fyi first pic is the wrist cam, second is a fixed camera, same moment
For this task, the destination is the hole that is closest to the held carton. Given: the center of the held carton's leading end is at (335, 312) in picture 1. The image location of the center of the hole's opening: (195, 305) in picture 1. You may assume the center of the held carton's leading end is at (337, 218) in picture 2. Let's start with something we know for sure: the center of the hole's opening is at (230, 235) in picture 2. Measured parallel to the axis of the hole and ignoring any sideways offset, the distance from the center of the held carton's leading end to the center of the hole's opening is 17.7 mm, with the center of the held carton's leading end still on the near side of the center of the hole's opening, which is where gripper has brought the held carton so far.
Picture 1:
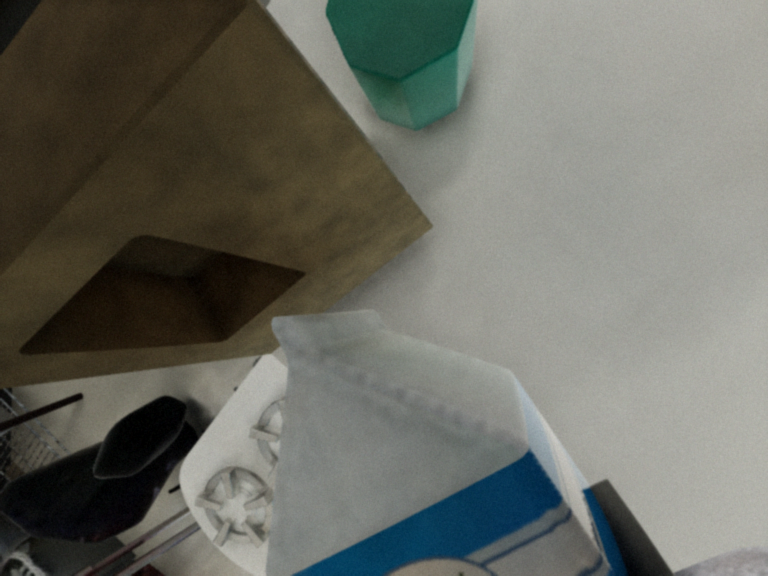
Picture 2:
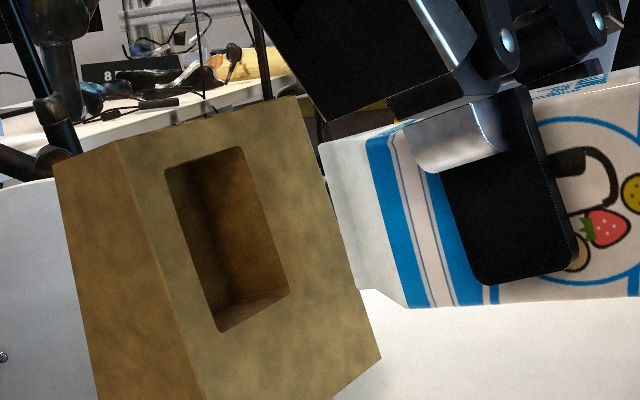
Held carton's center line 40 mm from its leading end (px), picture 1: (457, 515)
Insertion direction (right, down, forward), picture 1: [-0.54, -0.80, 0.27]
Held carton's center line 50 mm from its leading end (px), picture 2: (506, 193)
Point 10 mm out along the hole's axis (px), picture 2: (258, 228)
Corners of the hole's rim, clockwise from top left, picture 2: (160, 169), (241, 144), (291, 293), (218, 335)
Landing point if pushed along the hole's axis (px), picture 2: (288, 230)
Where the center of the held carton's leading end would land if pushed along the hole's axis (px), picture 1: (291, 240)
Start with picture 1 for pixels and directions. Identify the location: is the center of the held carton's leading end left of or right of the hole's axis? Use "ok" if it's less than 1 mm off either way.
Right
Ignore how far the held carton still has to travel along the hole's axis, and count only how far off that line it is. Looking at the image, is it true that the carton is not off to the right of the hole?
No
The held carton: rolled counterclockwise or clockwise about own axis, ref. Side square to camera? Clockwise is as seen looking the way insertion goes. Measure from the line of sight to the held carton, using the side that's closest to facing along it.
Counterclockwise
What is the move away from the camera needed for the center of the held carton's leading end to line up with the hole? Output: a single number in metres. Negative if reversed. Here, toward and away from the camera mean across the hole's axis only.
+0.007
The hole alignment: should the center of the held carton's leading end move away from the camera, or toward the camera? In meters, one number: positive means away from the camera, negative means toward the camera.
+0.007
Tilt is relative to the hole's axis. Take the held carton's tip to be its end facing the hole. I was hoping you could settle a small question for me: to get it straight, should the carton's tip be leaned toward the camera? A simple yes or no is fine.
No
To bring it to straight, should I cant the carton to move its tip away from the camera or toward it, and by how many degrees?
Tip away from the camera, 4°
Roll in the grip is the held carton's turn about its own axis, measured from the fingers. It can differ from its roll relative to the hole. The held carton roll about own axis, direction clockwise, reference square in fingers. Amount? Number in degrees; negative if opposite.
-1
